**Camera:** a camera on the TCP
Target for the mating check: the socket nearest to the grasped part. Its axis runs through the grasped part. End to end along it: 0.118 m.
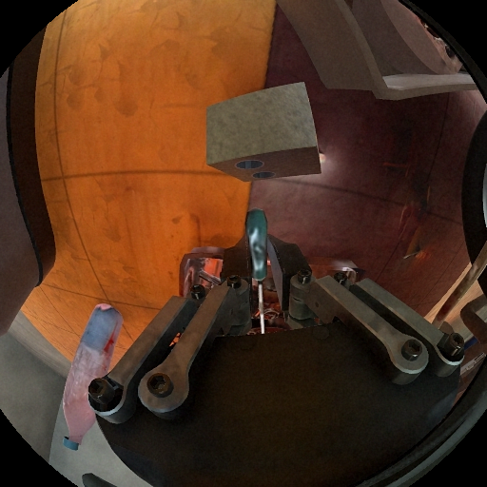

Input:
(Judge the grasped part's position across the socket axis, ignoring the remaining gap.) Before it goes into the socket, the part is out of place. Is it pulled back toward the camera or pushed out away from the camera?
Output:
Pushed out
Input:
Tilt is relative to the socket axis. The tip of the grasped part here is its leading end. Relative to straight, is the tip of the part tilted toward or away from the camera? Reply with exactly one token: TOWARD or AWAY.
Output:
TOWARD
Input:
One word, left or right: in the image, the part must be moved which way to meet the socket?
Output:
left
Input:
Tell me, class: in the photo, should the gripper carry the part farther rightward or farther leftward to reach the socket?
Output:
It should carry it farther leftward.
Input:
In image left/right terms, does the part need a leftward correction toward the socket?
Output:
Yes
